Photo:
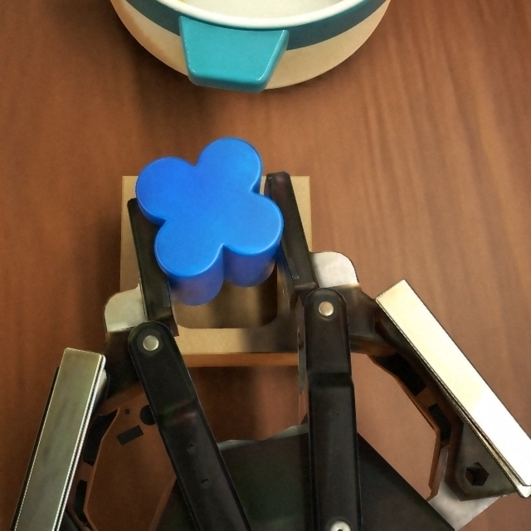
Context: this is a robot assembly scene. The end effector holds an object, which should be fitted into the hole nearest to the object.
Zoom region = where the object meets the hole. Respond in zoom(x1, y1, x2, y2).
zoom(100, 120, 380, 400)
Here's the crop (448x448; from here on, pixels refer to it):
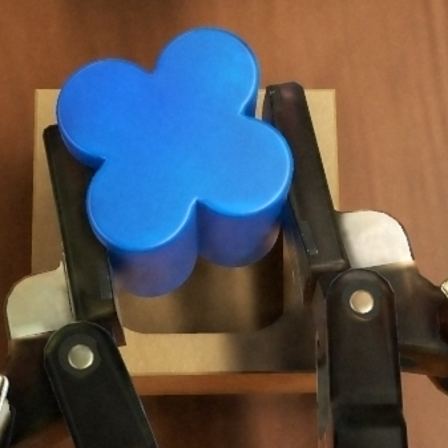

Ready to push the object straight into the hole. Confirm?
No. Turn the object 19.2 degrees clockwise, as seen from its rear end. Shift the object 4 mm right and 8 mm down in the image. Then push it straight in.

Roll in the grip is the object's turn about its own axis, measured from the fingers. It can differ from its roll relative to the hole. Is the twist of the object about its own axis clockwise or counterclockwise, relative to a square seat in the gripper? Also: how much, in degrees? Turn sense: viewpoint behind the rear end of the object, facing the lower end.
8.5 degrees counterclockwise
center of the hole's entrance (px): (197, 241)
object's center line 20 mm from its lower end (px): (176, 170)
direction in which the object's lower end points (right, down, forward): [-0.05, 0.24, 0.97]

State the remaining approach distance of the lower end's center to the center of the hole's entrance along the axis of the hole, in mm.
Can't tell exactly when looking along the axis: about 0 to 22 mm. A look from the side would help.
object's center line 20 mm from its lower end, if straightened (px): (177, 172)
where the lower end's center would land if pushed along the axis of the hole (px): (178, 205)
